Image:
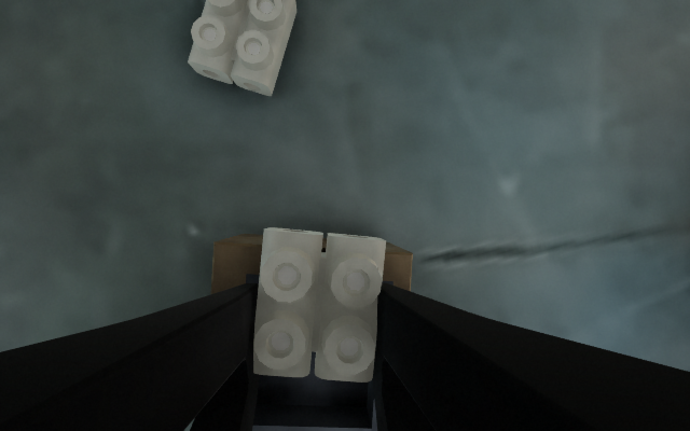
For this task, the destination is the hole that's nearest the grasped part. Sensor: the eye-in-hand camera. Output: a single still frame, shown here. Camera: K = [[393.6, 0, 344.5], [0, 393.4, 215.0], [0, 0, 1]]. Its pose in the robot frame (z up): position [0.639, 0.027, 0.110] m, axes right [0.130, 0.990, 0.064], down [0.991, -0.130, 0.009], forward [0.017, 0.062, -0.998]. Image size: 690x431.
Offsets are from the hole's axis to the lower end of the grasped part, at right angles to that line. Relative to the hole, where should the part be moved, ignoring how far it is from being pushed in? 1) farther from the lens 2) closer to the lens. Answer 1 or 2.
1

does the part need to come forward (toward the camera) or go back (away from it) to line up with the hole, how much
back, 13.9 mm

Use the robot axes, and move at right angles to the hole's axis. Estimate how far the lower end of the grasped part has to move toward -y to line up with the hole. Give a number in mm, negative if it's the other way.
2.5

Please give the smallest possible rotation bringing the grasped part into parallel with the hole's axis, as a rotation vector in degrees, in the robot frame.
[-1, 0, 0]

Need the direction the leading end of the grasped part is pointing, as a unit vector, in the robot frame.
[0.00, 0.01, -1.00]

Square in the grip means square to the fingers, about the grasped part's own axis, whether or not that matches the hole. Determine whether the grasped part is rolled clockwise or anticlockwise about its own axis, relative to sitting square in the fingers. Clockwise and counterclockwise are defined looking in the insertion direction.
Clockwise

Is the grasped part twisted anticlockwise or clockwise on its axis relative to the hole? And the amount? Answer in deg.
Clockwise, 2°

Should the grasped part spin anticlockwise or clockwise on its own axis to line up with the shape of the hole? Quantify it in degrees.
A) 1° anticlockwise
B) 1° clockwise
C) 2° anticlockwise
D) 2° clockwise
C

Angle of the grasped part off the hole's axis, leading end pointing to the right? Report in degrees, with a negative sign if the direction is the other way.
1

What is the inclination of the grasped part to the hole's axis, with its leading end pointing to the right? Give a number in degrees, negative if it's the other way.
1
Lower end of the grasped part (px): [319, 293]
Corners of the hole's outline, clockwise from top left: [258, 288], [380, 294], [371, 428], [249, 425]
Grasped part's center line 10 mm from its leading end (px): [318, 306]
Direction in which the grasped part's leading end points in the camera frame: [-0.05, -0.01, 1.00]
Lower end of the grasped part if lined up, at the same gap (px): [315, 366]
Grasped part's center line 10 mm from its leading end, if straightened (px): [319, 306]
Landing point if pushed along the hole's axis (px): [319, 290]
